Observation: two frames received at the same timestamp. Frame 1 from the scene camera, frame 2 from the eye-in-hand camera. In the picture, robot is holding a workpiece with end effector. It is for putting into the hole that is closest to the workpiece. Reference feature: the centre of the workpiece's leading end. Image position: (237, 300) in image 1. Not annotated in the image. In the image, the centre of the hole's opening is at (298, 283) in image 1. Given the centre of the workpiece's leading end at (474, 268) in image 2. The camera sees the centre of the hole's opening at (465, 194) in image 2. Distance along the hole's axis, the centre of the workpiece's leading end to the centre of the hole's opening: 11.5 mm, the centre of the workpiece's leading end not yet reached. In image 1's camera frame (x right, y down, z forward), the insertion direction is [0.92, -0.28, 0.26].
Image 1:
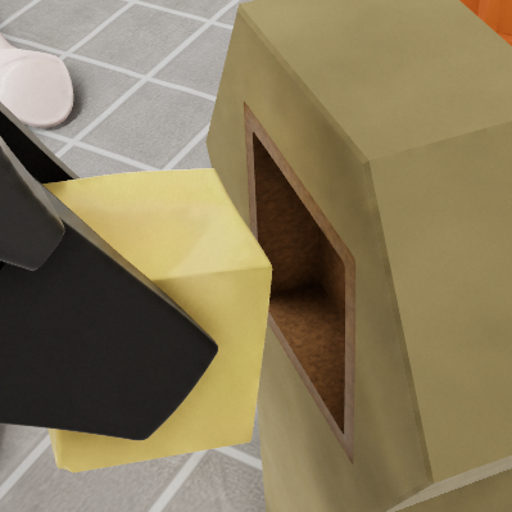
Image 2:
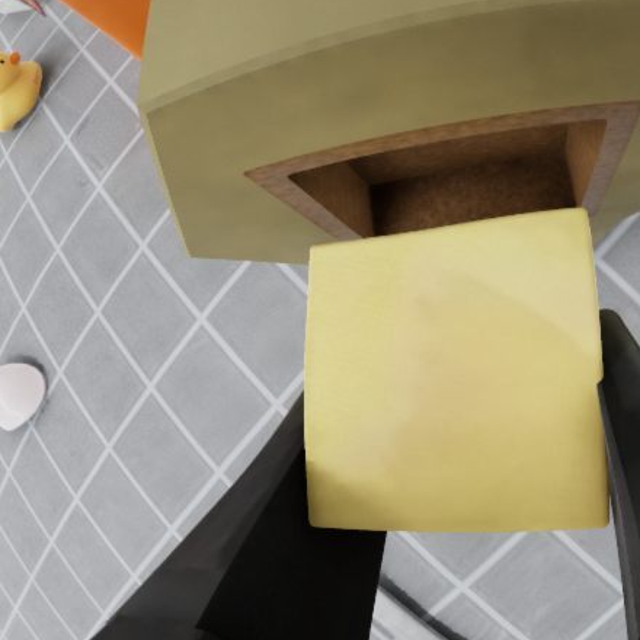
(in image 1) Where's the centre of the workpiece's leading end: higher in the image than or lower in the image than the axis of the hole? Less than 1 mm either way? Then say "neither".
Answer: neither

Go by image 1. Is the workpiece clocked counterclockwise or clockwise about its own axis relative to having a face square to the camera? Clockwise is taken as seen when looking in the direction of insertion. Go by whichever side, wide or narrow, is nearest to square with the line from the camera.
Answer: Clockwise

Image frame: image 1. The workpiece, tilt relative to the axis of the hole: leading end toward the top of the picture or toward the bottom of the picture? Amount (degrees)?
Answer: Down, 9.9°

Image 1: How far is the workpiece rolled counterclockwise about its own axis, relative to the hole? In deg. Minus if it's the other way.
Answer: 7.2

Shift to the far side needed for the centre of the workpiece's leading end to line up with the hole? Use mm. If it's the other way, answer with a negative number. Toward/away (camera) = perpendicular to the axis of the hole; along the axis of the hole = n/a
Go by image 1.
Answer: -0.5

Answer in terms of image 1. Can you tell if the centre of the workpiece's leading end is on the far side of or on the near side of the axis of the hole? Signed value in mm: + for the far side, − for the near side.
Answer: 0.5

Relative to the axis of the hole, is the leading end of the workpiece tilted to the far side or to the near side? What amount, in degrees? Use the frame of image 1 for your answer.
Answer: Far side, 2.3°

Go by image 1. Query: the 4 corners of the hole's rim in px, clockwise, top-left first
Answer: (252, 129), (347, 261), (344, 435), (260, 299)

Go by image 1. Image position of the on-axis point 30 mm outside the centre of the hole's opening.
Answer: (137, 331)

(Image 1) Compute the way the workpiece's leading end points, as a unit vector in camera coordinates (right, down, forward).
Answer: [0.95, -0.11, 0.30]

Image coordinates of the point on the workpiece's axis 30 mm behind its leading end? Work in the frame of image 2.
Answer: (483, 478)

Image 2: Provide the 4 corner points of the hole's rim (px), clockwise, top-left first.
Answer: (284, 176), (616, 113), (577, 213), (374, 248)

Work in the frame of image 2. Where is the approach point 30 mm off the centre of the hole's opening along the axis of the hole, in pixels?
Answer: (496, 394)

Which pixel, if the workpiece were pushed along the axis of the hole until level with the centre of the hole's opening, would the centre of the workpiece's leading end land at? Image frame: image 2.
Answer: (462, 195)

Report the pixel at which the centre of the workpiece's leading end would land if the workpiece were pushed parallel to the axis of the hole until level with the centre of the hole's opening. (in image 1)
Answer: (297, 282)

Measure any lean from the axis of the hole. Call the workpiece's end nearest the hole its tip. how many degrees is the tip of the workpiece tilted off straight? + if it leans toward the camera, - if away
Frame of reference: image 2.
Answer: -8.5°
